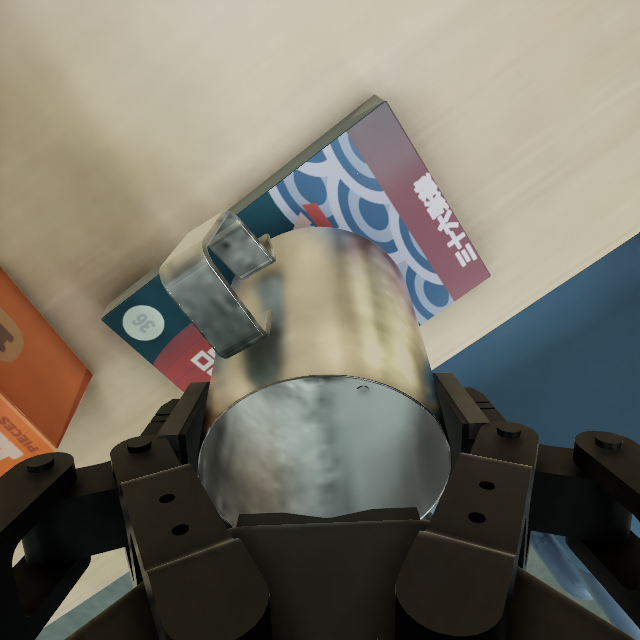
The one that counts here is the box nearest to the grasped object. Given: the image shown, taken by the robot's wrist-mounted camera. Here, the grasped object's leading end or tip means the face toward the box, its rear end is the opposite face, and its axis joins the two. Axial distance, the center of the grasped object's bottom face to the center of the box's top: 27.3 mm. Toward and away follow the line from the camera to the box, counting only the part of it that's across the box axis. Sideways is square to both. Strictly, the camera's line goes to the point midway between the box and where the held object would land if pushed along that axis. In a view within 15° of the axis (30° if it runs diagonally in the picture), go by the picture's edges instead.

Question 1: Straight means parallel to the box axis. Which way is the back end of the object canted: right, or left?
It's canted left.
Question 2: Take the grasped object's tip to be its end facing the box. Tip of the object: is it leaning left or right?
Right.
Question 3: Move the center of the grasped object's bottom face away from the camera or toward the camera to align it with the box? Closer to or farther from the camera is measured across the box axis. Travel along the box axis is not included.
Away
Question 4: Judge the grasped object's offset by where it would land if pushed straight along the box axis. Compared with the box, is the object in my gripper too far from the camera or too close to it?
It's too close to the camera.
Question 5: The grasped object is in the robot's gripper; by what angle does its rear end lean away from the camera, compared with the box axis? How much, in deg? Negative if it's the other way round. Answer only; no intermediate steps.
0
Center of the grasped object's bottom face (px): (318, 309)
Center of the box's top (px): (307, 296)
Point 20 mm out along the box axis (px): (316, 317)
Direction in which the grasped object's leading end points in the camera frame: [-0.02, -0.52, 0.85]
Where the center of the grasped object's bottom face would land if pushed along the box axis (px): (306, 282)
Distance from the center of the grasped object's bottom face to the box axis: 7 mm
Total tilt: 11 degrees
